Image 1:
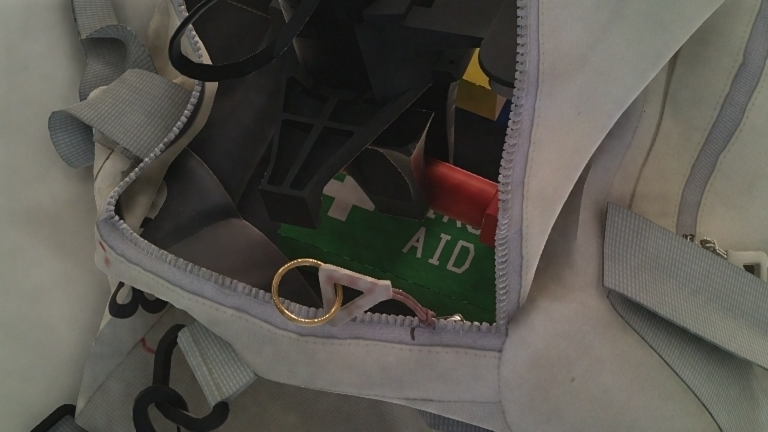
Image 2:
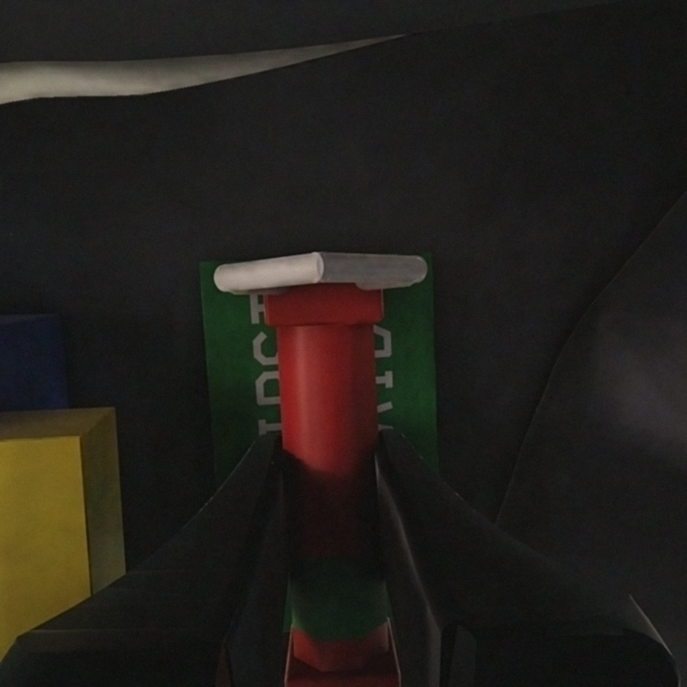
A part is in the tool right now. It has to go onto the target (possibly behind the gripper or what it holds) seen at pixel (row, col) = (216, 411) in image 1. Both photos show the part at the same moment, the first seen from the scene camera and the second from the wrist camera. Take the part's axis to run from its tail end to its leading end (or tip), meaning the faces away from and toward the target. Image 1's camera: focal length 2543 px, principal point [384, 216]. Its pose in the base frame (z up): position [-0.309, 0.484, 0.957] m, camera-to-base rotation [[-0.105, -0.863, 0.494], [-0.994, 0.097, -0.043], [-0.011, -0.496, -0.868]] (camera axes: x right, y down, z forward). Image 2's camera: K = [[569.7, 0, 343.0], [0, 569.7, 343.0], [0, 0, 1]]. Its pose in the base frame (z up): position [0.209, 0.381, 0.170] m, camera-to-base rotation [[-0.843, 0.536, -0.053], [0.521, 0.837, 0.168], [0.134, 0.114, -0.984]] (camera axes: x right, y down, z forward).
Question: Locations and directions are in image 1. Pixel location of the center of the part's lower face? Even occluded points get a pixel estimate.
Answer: [413, 192]
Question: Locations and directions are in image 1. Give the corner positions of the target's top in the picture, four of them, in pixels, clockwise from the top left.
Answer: [331, 123], [546, 199], [494, 313], [275, 233]
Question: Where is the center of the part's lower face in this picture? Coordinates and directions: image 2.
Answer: [332, 471]
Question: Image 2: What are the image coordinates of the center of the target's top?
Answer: [328, 448]
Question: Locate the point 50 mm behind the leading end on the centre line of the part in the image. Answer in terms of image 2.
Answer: [335, 567]
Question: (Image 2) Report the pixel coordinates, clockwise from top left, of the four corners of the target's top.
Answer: [196, 260], [433, 250], [443, 613], [226, 641]
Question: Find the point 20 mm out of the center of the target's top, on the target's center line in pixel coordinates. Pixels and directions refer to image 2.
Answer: [338, 475]
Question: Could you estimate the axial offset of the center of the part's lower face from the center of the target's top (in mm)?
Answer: 18.9 mm
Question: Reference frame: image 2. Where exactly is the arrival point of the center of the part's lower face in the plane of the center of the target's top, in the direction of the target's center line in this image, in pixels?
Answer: [324, 446]
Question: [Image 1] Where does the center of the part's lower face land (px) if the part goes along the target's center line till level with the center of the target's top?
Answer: [413, 214]
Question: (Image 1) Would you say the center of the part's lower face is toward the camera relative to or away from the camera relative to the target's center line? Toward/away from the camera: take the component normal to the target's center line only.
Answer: Away
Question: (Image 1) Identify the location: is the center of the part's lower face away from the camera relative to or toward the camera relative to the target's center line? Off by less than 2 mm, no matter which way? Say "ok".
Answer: ok
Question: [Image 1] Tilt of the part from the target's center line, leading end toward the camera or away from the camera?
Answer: Toward
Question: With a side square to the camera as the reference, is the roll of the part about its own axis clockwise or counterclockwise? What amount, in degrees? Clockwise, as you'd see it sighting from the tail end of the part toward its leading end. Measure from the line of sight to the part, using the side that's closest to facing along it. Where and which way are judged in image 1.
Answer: Clockwise, 13°
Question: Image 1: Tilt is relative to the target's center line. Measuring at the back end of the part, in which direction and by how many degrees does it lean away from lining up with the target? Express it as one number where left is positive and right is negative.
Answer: -6°
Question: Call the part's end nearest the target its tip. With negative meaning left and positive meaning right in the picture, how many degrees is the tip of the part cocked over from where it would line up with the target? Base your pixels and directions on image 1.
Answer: -6°
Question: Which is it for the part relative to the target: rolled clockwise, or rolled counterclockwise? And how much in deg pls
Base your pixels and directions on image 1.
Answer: 0°
